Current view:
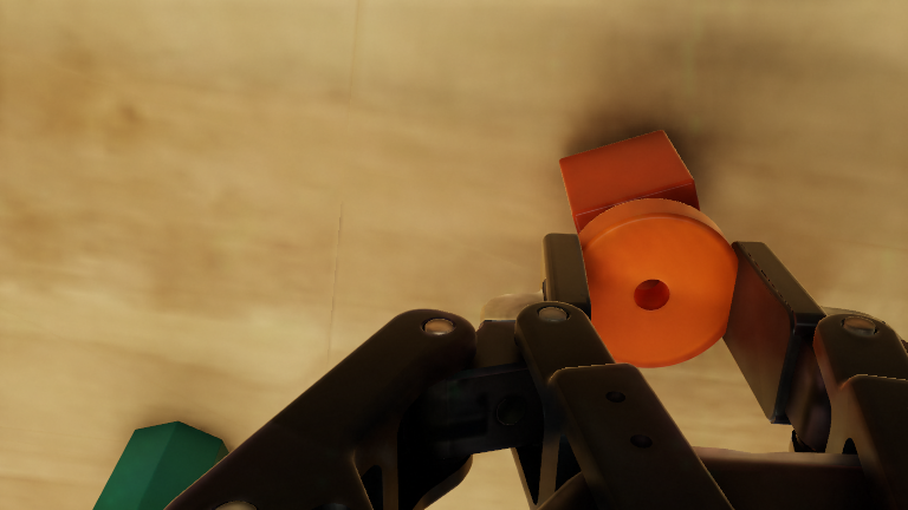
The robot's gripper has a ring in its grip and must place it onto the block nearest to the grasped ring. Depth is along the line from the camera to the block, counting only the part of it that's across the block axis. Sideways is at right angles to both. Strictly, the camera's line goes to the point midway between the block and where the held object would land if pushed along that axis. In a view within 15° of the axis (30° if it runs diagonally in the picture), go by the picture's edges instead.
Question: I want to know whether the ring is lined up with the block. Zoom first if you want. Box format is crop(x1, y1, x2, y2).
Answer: crop(510, 140, 780, 410)
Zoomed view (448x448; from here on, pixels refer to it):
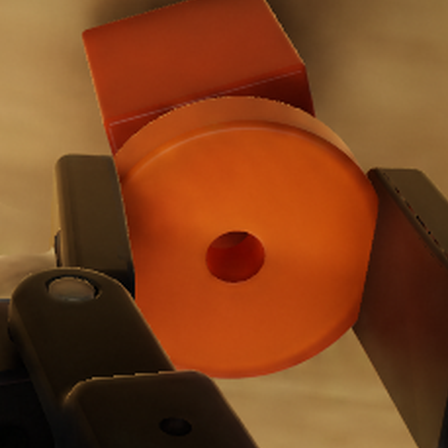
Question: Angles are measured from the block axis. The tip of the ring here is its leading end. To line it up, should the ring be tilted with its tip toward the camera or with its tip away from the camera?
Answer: Tilt it 7° with its tip toward the camera.
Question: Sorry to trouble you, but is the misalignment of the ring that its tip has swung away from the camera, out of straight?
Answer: Yes
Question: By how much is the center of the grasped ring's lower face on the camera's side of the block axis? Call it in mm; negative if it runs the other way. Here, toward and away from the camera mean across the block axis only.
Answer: 1.7
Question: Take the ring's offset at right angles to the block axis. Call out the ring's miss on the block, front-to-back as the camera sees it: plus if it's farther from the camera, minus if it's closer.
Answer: -1.7 mm
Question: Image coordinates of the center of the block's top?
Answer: (228, 194)
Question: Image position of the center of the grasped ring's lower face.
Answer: (226, 224)
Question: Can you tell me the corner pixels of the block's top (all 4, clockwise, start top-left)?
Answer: (102, 124), (308, 64), (347, 261), (157, 311)
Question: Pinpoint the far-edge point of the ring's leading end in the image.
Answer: (271, 334)
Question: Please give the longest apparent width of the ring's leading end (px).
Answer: 282
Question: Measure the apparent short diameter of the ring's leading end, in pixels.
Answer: 245
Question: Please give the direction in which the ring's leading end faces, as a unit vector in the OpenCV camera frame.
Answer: [0.07, -0.41, 0.91]
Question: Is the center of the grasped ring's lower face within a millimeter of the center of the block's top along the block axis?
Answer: No
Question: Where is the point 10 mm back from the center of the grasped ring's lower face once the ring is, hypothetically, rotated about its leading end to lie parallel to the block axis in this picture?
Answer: (242, 265)
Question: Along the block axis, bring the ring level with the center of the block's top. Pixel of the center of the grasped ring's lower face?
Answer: (212, 189)
